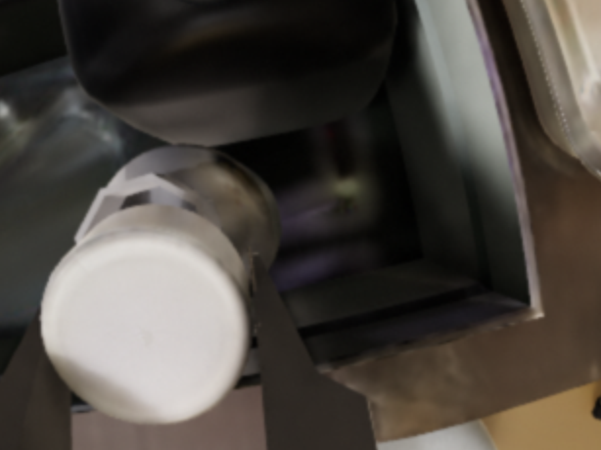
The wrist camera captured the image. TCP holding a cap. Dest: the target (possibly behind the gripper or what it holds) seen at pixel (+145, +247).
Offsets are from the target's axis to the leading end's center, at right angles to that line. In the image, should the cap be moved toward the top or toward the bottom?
Top

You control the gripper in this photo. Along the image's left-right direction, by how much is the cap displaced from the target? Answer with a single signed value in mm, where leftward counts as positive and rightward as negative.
-4.0 mm

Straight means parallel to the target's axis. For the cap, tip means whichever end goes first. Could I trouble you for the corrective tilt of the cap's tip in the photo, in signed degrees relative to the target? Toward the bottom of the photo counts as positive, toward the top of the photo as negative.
+11°

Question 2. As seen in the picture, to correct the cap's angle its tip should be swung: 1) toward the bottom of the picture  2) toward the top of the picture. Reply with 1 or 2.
1

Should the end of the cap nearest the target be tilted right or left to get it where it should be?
right

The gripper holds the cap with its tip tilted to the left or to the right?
The tip is tilted to the left.

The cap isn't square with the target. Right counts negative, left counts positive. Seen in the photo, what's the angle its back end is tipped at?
-7°
